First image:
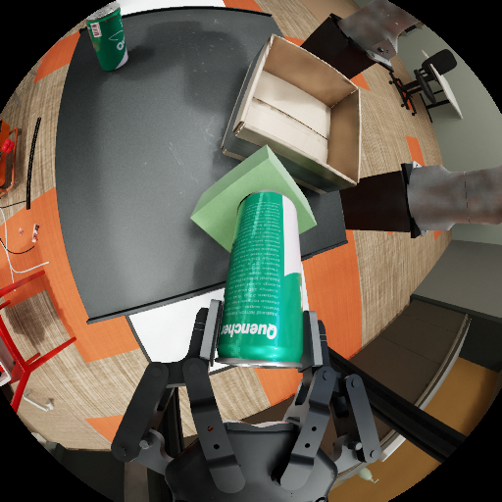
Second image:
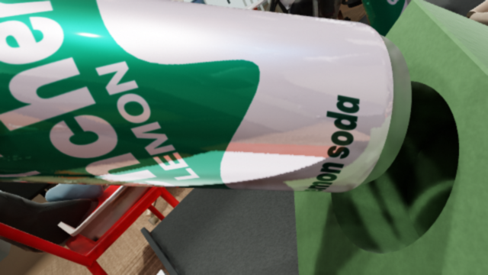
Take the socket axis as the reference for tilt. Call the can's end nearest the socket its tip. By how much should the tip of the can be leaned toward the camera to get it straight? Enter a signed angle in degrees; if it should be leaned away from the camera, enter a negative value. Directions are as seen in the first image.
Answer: -11°
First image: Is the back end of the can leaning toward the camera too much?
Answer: No
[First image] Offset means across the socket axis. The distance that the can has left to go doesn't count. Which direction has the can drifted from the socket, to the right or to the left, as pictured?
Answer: It has drifted to the right.
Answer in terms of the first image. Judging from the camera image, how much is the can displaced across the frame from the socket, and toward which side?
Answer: 3.7 mm toward the right
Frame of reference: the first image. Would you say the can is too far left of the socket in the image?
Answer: No
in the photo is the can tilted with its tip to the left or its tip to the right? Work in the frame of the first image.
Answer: right
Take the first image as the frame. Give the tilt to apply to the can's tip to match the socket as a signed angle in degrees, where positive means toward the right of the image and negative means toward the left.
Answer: -4°
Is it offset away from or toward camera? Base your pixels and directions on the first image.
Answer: Toward
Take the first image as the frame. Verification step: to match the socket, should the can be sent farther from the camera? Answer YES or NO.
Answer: YES
